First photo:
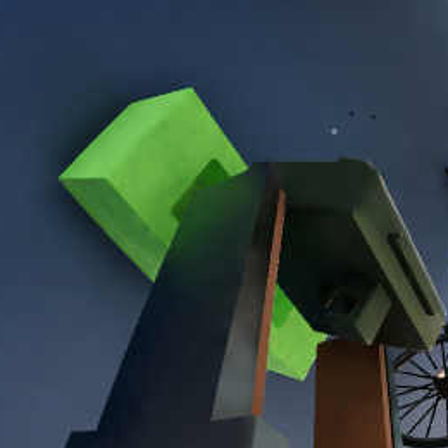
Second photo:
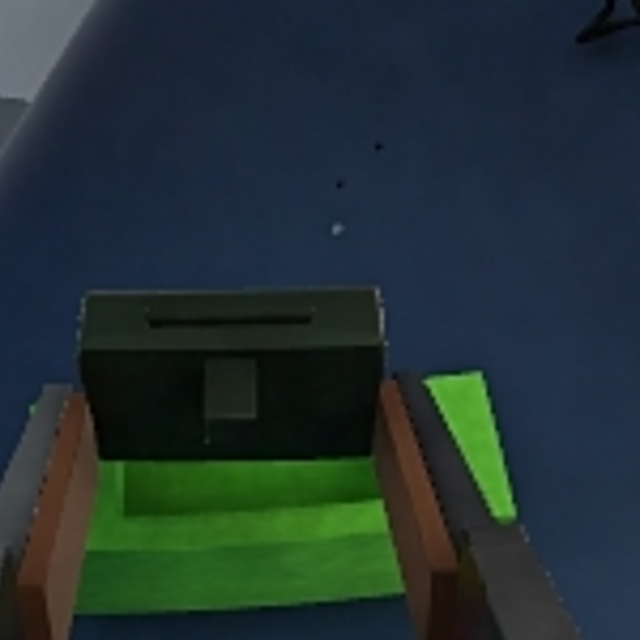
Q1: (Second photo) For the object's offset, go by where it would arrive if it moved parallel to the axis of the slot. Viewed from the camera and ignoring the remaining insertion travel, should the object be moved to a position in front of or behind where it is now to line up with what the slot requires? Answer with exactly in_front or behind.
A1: behind
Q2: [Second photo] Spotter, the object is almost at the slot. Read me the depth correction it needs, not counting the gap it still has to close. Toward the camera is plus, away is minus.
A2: -1.5 mm
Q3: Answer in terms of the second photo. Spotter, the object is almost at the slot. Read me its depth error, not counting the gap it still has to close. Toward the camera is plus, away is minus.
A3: +1.5 mm
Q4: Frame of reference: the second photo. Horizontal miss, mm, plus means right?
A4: -2.7 mm
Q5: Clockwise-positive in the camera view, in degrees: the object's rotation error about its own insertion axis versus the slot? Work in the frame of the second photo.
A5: 3°
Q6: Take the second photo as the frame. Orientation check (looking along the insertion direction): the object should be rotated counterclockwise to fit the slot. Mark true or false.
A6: True
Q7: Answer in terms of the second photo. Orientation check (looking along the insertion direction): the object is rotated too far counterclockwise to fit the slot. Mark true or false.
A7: False
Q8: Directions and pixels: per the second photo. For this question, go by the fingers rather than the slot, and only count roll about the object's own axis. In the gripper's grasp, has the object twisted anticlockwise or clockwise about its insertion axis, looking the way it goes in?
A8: Clockwise
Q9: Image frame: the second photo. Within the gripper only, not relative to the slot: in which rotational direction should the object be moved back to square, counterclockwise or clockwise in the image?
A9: Counterclockwise
